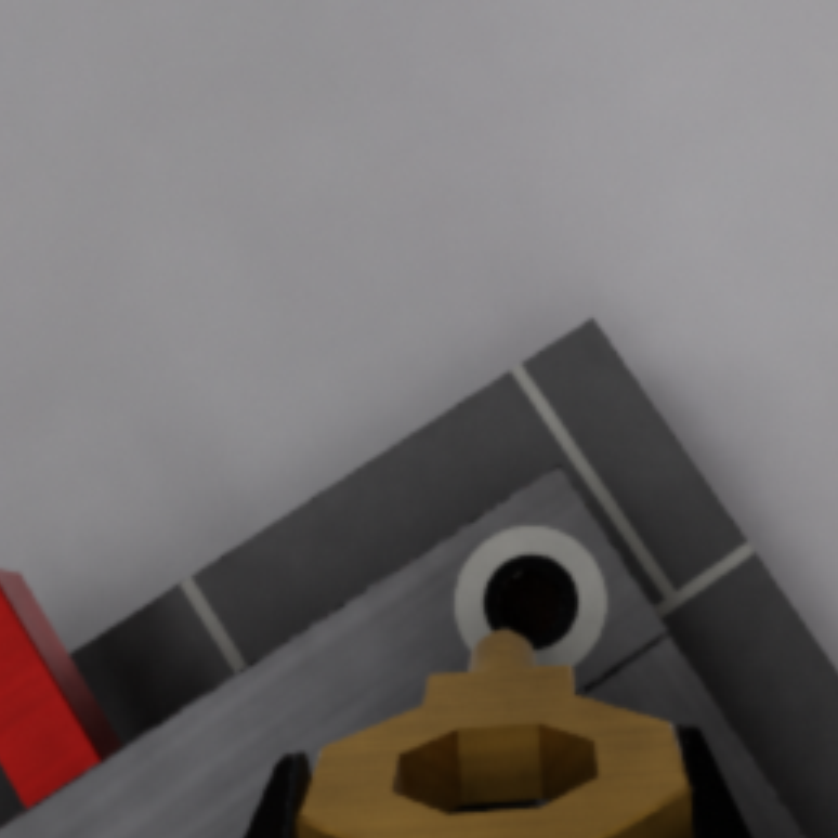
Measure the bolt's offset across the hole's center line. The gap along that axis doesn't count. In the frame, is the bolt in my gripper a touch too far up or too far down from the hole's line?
down
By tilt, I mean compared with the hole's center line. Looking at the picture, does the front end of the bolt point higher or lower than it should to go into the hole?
higher
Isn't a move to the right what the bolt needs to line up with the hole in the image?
Yes
